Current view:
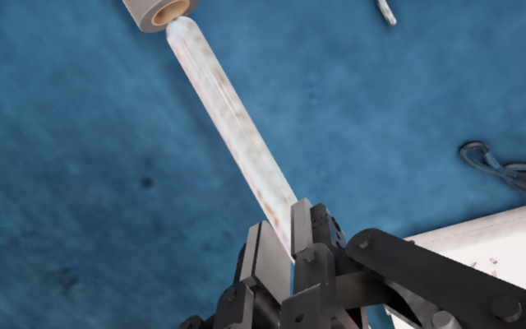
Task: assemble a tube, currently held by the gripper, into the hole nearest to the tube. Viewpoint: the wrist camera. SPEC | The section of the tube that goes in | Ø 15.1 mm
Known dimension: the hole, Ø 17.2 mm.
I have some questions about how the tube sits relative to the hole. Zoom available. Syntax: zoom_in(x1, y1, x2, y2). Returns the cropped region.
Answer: zoom_in(90, 0, 240, 150)
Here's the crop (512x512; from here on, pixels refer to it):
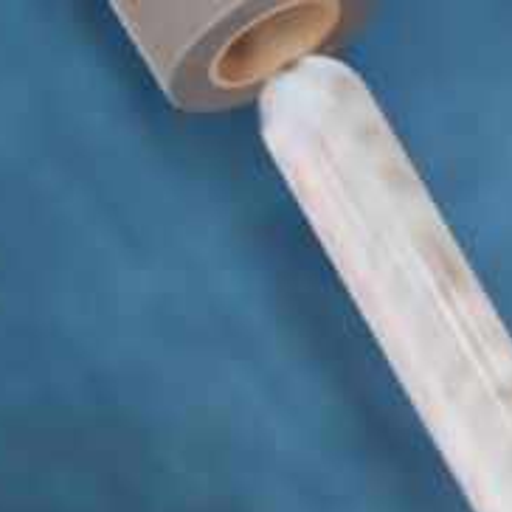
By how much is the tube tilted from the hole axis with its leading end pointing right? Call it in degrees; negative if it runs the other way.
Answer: 1
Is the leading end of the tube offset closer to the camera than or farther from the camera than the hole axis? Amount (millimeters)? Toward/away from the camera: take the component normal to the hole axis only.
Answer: Closer, 3 mm
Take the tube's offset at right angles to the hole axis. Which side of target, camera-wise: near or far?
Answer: Near.
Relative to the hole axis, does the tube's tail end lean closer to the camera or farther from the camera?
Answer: Closer
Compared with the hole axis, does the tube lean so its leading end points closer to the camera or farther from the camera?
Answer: Farther
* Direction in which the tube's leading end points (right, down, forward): [-0.49, -0.87, 0.06]
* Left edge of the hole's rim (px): (219, 76)
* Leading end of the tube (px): (289, 67)
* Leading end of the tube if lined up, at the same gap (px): (293, 74)
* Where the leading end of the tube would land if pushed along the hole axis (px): (270, 36)
